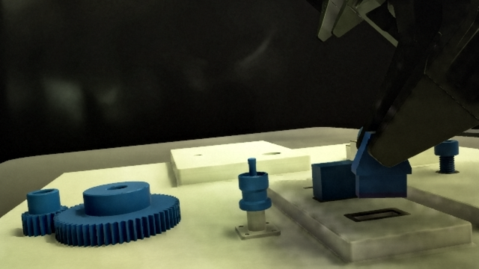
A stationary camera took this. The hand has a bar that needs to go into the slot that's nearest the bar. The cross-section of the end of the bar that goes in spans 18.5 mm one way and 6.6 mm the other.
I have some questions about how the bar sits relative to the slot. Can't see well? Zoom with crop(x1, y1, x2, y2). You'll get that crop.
crop(310, 130, 420, 240)
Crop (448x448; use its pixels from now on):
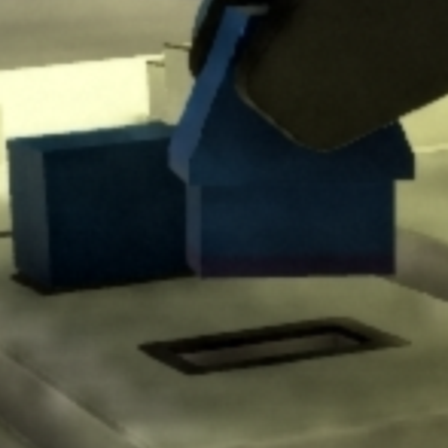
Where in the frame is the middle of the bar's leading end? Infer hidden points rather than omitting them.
[288, 268]
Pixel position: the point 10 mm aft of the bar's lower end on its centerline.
[288, 169]
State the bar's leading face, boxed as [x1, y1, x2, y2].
[186, 259, 395, 278]
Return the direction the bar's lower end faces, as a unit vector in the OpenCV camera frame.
[0.04, 0.99, 0.09]
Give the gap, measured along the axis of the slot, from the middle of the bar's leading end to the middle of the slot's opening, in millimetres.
8.5 mm
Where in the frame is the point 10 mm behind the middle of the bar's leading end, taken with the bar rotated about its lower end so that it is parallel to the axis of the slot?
[283, 169]
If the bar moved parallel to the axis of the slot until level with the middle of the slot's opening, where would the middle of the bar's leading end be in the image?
[293, 353]
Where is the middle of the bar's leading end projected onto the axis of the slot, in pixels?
[265, 262]
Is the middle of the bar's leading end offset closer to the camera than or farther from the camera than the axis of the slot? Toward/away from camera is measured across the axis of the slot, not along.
closer
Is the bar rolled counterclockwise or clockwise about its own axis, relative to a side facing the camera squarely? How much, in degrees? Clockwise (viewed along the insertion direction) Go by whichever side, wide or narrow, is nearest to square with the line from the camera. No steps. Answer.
counterclockwise, 14.8 degrees
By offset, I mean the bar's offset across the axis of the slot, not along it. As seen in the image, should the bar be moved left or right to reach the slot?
Left
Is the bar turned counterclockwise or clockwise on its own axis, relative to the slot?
clockwise
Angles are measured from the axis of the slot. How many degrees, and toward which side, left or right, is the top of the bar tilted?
2.7 degrees, right
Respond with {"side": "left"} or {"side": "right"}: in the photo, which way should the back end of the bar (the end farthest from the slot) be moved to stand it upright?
{"side": "left"}
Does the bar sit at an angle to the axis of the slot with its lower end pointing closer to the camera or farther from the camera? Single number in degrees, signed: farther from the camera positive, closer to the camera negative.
0.2
